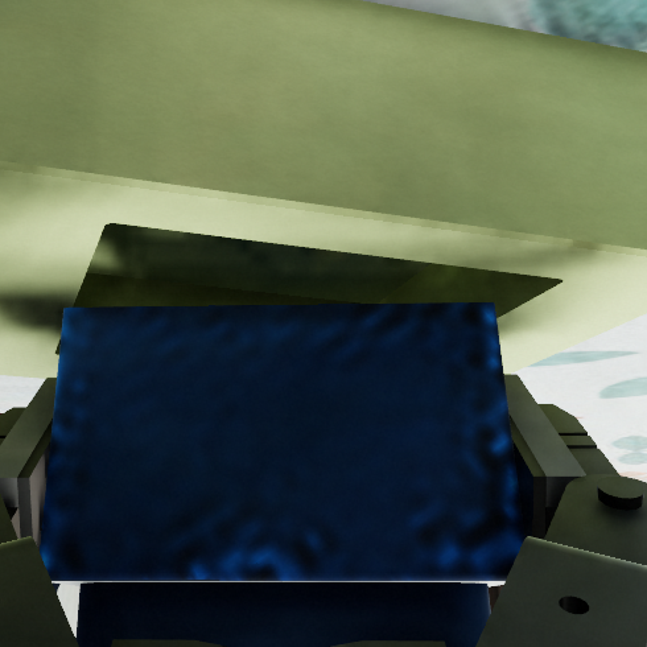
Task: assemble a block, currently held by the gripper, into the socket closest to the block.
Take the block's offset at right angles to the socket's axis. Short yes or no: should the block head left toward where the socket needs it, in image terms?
Yes
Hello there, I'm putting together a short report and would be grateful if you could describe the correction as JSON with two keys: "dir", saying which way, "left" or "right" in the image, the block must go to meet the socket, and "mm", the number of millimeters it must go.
{"dir": "left", "mm": 0.7}
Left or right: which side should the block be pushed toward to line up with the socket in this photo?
left
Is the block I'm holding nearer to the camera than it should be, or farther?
It's farther than it should be.
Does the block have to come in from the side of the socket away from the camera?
Yes
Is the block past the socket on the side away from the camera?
Yes
